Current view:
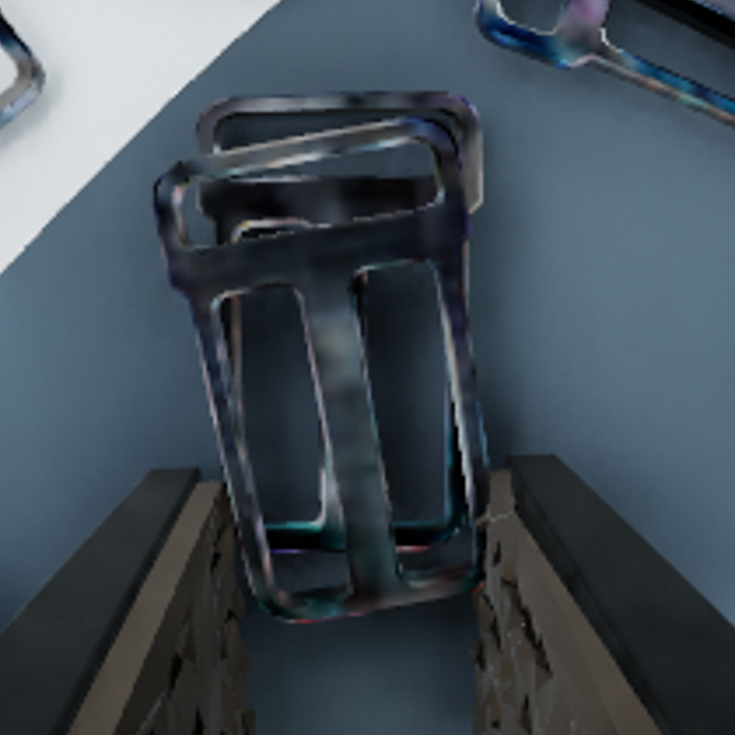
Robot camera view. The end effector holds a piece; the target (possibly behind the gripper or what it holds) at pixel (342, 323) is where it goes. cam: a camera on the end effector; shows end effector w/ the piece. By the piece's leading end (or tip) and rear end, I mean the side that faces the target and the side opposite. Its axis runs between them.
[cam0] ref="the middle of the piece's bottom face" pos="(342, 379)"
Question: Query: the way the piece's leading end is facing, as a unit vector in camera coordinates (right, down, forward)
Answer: [-0.01, -0.28, 0.96]

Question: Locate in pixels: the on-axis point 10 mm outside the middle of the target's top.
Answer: (343, 328)

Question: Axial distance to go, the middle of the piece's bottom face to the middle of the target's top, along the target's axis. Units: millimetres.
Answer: Can't tell exactly from nearly end-on: roughly 0 to 6 mm. A look from the side would help.

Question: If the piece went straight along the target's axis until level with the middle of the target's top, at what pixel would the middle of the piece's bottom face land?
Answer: (342, 376)

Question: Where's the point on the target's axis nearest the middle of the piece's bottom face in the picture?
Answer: (342, 324)

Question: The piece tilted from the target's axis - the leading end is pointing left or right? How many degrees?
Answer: 0°

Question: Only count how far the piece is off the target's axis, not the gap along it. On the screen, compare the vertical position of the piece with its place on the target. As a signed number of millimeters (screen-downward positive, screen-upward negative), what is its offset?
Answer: +4.0 mm

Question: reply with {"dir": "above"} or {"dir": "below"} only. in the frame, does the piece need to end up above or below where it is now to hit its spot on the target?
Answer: {"dir": "above"}

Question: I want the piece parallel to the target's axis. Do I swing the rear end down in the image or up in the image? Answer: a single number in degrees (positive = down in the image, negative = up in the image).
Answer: -5
